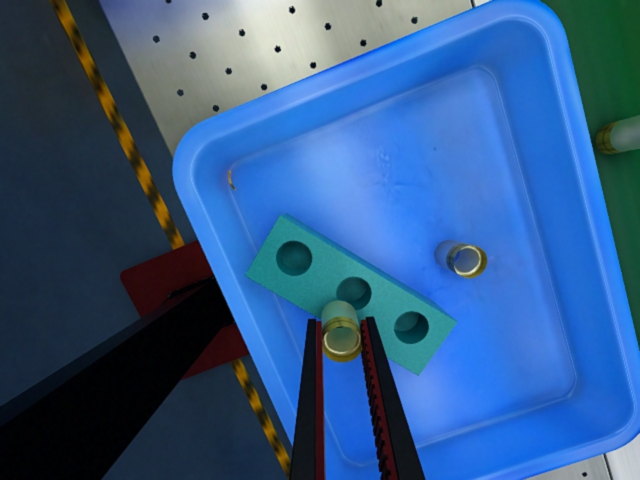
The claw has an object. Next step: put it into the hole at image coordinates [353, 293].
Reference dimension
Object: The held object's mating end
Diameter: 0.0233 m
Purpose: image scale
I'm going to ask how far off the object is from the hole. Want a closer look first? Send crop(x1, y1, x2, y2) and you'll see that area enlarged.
crop(270, 250, 400, 380)
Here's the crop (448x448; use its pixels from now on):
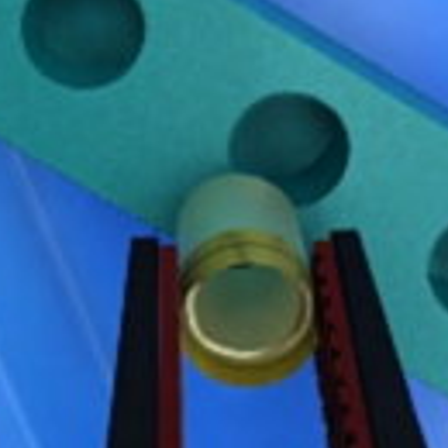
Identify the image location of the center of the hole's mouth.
(289, 150)
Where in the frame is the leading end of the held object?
(237, 227)
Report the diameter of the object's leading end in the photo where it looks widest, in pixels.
120 px
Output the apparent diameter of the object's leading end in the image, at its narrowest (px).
107 px
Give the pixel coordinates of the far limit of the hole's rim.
(303, 207)
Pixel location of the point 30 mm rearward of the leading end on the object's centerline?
(249, 326)
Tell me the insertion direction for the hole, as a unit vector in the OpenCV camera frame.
[0.00, -0.13, 0.99]
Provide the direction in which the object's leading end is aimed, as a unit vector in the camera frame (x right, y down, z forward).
[0.01, -0.24, 0.97]
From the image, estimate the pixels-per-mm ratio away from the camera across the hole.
4.9
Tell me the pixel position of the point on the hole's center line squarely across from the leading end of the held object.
(290, 155)
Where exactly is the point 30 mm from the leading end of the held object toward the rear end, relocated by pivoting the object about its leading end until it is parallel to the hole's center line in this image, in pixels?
(250, 308)
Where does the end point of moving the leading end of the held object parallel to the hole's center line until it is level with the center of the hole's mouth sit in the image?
(236, 221)
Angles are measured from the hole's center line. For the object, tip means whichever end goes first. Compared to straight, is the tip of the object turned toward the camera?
Yes
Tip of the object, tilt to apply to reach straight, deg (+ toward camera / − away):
-6°
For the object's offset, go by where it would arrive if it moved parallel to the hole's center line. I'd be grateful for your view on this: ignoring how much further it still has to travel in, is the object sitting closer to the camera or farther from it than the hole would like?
farther
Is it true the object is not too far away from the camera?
No
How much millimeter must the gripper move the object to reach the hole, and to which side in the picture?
13.6 mm to the right
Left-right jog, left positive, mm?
-13.6 mm
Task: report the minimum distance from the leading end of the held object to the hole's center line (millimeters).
17.7 mm
